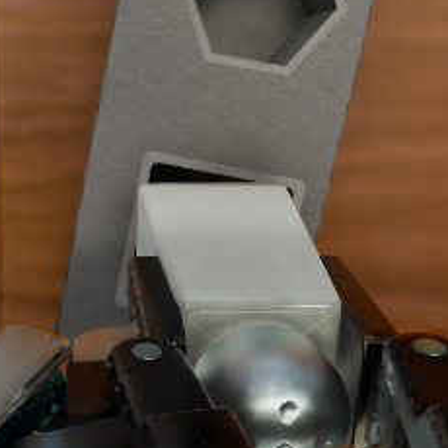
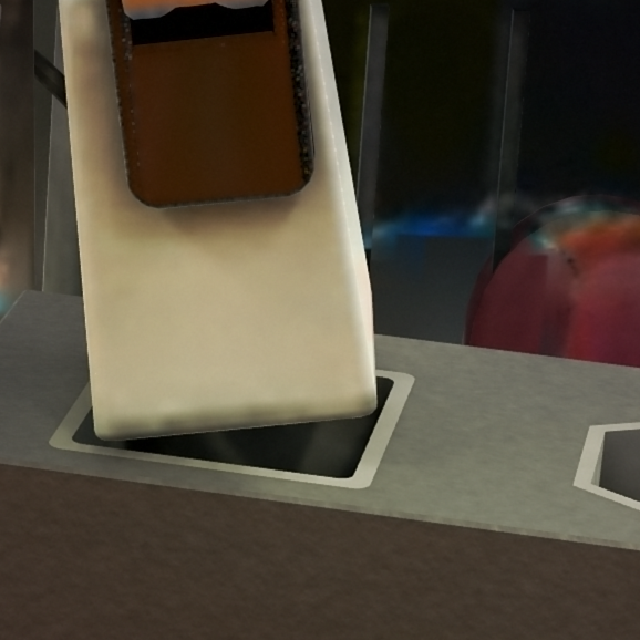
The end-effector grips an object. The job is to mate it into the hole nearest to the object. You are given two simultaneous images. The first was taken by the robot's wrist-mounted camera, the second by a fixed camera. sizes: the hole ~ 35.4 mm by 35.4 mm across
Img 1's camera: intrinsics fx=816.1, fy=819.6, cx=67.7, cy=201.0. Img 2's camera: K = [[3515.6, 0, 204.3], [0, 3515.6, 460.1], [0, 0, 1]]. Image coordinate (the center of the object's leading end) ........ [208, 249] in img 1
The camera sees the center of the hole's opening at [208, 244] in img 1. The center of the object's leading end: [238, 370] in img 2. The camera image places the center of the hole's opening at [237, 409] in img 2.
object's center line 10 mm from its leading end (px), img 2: [229, 298]
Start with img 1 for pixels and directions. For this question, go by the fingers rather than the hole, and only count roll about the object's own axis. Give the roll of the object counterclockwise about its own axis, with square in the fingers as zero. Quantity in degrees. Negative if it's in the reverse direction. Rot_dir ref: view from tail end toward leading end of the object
-1
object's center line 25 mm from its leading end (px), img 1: [225, 295]
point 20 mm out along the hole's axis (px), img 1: [214, 263]
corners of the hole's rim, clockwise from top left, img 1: [152, 161], [295, 188], [263, 325], [125, 297]
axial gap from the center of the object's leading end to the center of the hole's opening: 5.2 mm
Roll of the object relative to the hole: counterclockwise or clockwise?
counterclockwise
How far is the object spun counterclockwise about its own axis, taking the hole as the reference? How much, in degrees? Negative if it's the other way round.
10
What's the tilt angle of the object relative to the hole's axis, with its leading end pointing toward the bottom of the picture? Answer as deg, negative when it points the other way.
-10
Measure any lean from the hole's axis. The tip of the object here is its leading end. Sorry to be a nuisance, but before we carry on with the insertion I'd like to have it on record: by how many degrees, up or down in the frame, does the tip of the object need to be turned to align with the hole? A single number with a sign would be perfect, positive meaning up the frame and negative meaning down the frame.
-10°
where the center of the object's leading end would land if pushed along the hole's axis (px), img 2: [235, 408]
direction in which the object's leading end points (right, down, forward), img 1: [0.01, -0.33, 0.94]
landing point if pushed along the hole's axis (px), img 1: [206, 245]
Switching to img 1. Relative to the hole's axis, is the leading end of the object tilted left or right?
left
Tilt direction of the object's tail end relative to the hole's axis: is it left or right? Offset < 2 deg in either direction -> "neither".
right
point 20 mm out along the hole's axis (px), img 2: [247, 261]
